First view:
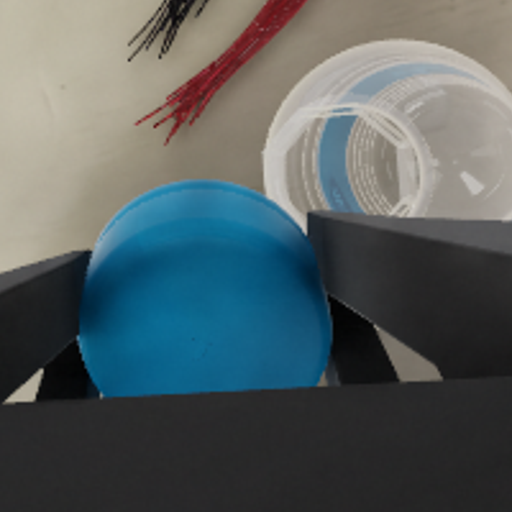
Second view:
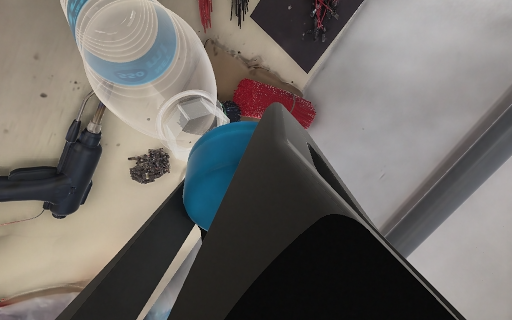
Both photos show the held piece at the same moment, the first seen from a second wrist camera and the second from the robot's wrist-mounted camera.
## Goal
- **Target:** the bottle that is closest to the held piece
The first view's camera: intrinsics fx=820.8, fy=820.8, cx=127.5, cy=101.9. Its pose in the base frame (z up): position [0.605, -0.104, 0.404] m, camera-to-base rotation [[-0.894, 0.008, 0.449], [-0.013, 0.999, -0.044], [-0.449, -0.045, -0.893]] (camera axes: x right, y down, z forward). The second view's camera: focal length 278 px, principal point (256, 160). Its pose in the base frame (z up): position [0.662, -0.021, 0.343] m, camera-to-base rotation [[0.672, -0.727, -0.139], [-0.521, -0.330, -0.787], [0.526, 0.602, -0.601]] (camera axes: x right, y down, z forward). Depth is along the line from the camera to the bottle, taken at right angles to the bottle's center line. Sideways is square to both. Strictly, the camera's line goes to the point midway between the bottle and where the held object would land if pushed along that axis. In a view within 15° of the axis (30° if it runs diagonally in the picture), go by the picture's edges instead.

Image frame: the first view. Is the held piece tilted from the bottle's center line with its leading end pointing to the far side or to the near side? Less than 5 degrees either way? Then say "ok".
Far side
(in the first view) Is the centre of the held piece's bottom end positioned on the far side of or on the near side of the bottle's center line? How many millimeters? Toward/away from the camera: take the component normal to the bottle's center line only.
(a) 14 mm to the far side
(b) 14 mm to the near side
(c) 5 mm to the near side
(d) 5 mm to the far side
a
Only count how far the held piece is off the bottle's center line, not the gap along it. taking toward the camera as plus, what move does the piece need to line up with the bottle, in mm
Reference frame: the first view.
+14 mm
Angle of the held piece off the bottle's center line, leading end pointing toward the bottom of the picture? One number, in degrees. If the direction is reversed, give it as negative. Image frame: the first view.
-24.6
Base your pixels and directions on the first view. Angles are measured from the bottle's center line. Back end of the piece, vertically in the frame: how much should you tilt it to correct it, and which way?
24.6°, up
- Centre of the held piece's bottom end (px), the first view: (202, 286)
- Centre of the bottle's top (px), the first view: (332, 176)
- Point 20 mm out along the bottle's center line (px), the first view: (303, 180)
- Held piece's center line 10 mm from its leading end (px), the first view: (202, 323)
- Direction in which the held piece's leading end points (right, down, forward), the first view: [0.08, -0.27, 0.96]
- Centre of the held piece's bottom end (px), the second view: (245, 166)
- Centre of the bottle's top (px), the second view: (203, 139)
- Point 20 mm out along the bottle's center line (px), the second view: (225, 169)
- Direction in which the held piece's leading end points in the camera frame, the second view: [-0.06, -0.68, 0.73]
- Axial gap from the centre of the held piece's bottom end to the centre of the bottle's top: 38 mm
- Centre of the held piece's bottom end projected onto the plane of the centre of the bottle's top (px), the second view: (194, 104)
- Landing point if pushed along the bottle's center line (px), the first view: (278, 254)
